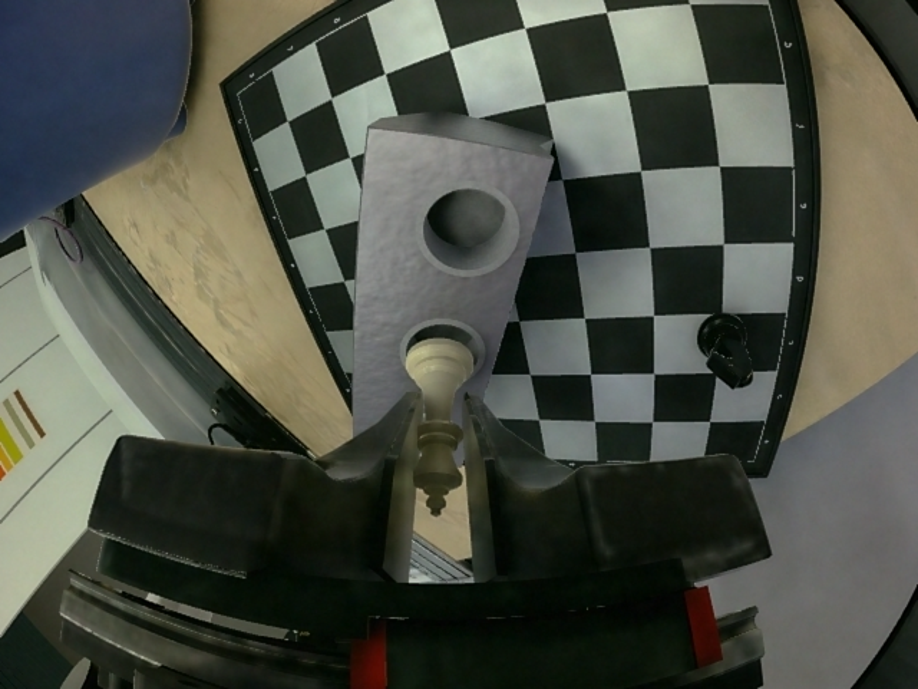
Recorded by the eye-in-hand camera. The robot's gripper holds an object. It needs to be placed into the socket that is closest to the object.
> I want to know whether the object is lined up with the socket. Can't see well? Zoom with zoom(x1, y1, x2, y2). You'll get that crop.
zoom(270, 230, 570, 530)
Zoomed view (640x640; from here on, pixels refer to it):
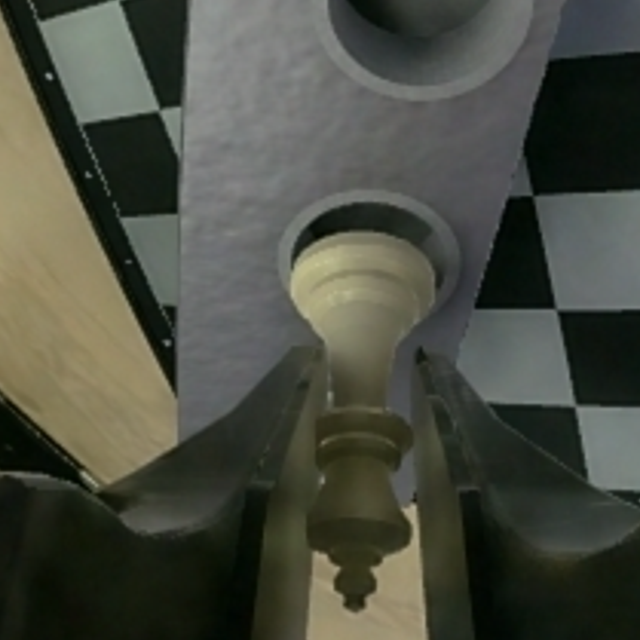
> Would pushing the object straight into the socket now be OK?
Not yet. Swing the object's back end 10° nearer to the camera, pivoting on its leading end. Then push it straight in.
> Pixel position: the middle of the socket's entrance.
(368,265)
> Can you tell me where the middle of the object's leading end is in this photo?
(363,278)
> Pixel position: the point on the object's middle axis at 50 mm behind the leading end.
(356,538)
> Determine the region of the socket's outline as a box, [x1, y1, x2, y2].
[290, 201, 446, 322]
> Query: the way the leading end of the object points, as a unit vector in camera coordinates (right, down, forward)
[-0.01, -0.75, 0.67]
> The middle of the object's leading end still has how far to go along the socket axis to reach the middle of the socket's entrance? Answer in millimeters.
3.4 mm
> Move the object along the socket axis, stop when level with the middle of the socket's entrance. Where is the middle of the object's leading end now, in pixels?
(363,266)
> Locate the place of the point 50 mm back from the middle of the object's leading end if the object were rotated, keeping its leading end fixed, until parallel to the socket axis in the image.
(355,508)
